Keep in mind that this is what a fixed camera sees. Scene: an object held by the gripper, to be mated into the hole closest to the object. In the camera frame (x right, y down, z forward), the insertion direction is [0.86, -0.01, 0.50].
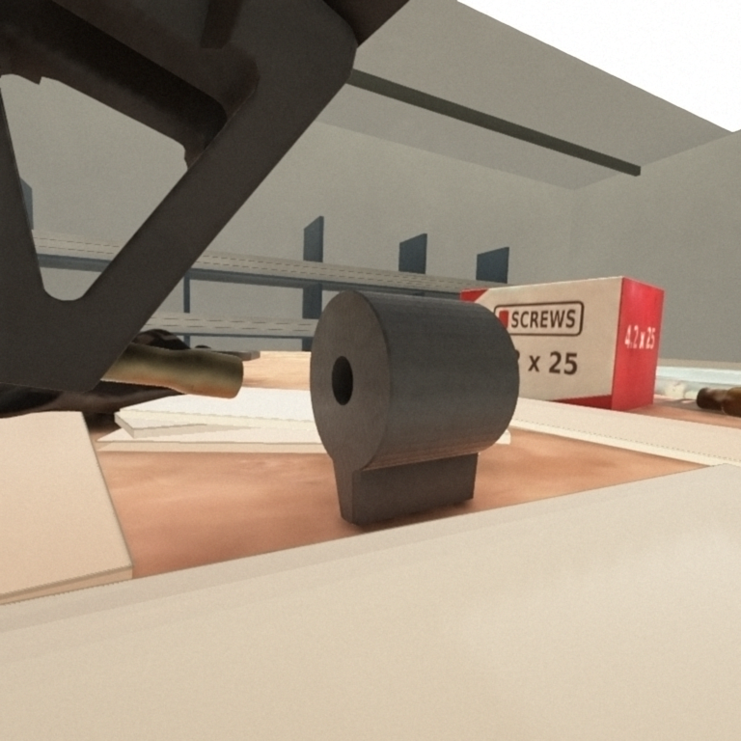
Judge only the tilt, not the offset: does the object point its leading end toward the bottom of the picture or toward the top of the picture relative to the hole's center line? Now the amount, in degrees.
down, 9.4°
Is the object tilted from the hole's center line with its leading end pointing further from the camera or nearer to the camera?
further
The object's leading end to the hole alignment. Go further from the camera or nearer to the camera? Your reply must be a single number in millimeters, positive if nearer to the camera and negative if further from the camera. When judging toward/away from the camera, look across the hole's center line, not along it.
6.0
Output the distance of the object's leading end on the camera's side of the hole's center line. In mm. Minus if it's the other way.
-6.0
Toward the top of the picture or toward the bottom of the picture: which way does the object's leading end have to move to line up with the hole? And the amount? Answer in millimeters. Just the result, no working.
down, 1.3 mm
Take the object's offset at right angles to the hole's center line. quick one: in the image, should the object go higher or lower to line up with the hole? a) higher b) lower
b
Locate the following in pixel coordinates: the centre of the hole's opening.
(341, 380)
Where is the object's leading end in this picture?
(236, 378)
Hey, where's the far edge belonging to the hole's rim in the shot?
(331, 380)
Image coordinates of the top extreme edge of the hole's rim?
(341, 355)
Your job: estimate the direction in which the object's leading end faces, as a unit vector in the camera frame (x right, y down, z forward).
[0.77, 0.15, 0.62]
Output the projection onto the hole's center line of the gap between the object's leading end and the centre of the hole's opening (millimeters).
24.0 mm
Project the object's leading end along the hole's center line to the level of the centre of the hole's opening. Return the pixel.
(331, 376)
